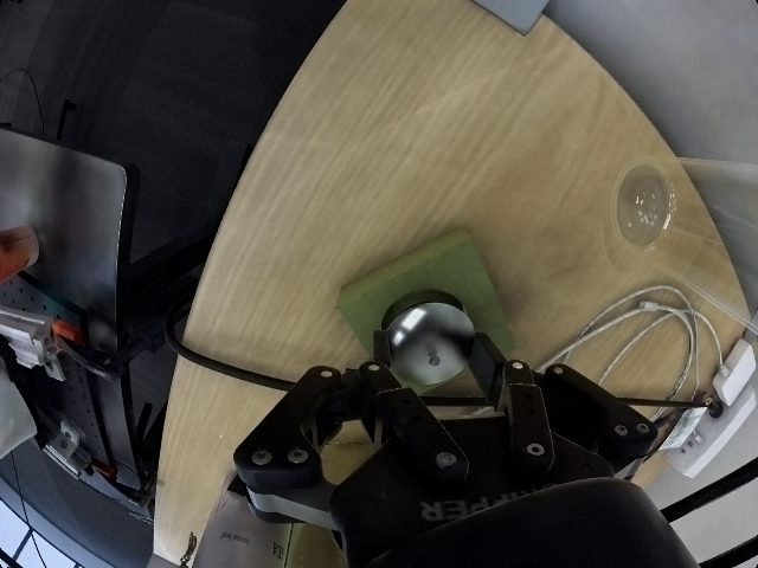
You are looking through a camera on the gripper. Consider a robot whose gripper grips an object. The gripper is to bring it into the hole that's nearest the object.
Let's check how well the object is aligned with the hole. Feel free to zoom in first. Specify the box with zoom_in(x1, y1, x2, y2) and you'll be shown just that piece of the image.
zoom_in(310, 200, 500, 390)
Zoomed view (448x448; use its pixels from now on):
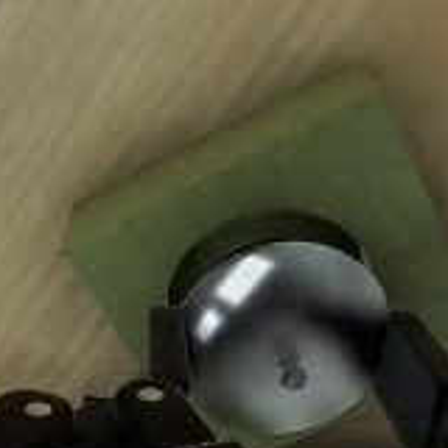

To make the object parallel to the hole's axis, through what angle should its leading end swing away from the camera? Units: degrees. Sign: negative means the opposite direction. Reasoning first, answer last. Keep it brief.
If it were straight, the object would be seen about 32° from end-on
It's seen about 31° from end-on
Its back end leans 32 - 31 = 1° nearer to the camera, so its leading end points further from the camera
Final answer: -1

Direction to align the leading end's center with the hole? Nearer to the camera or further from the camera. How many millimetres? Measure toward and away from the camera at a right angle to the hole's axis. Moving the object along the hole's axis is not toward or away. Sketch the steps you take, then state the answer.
Leading end at [278, 328], hole at [272, 307]
Gap along the axis ≈ 18.3 mm
Pushed straight in, it lands at [268, 291]
Its miss has a component of 16.2 px nearer to the camera
Scale that way ≈ 3.36 px/mm
Offset = 16.2 / 3.36 = 4.8 mm
Final answer: further, 4.8 mm
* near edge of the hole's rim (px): [246, 213]
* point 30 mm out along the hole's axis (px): [290, 372]
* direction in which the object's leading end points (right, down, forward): [-0.02, -0.34, 0.94]
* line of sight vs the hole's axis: 31°
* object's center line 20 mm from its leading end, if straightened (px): [291, 376]
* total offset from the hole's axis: 4.8 mm
